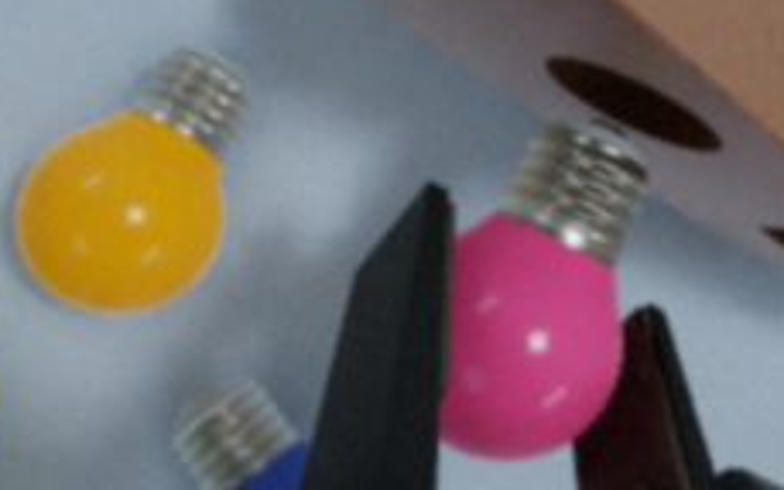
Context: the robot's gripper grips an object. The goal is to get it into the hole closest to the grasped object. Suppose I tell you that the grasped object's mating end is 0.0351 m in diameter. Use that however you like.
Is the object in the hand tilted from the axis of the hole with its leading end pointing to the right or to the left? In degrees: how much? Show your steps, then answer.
Leading end at [610, 123]
50 mm back along its center line: [495, 361]
If it were straight, that would be at [492, 360]
The difference has a component of 3.6 px to the right
At about 5.38 px/mm, that's 3.6 / 5.38 = 0.7 mm
Its rear end leans asin(0.7 / 50) = 1° that way, so its leading end points to the left
Answer: Left, 1°

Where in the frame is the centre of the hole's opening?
[631, 106]

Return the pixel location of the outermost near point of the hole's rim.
[643, 84]

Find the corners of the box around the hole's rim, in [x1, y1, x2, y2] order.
[545, 57, 722, 152]

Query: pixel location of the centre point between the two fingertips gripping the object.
[513, 295]

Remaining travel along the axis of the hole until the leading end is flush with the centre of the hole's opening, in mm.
4.2 mm

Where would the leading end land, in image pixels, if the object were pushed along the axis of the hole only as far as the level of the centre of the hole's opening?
[620, 104]
